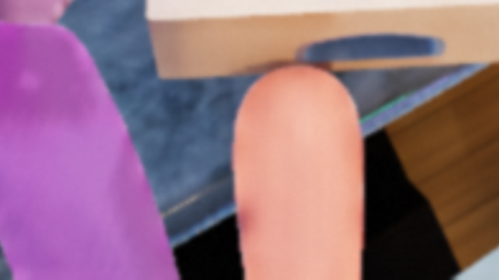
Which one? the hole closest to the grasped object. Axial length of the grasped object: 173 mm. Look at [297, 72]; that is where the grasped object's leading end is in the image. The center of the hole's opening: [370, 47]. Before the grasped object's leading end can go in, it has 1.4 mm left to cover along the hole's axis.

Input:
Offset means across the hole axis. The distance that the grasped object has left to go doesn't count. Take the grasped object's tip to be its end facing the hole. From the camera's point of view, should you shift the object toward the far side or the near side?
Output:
The near side
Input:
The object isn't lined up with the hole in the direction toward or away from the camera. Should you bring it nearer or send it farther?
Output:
Nearer
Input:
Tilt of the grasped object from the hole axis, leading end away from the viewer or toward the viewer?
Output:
away
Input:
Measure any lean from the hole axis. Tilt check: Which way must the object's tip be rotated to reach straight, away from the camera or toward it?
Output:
The tip must be rotated 3° toward the camera.
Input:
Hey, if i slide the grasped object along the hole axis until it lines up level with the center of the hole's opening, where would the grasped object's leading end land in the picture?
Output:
[296, 65]
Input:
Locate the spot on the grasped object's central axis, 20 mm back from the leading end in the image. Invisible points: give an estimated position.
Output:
[301, 176]
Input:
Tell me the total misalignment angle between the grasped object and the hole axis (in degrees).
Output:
3°
